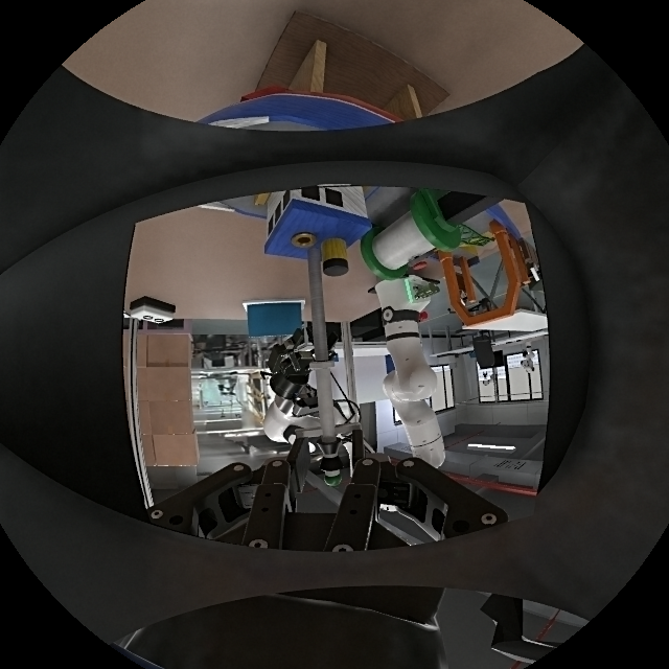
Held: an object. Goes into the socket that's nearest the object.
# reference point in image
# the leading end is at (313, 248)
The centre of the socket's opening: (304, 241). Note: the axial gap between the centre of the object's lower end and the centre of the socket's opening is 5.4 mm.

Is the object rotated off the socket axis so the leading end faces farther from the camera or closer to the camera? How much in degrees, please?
closer, 6 degrees

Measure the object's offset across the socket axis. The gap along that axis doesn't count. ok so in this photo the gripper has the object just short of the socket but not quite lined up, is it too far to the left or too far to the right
too far to the right

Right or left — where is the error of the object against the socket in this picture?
Right

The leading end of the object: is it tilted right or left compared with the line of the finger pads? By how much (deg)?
left, 1 degree
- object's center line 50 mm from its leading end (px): (319, 325)
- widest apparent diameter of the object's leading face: 12 px
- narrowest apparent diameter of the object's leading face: 4 px
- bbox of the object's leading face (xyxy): [307, 245, 319, 250]
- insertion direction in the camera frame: [-0.08, -0.98, 0.18]
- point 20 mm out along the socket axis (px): (305, 268)
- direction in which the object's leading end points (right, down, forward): [-0.09, -0.99, 0.08]
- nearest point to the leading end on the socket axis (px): (304, 248)
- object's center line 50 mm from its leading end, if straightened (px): (318, 323)
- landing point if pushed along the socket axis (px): (312, 240)
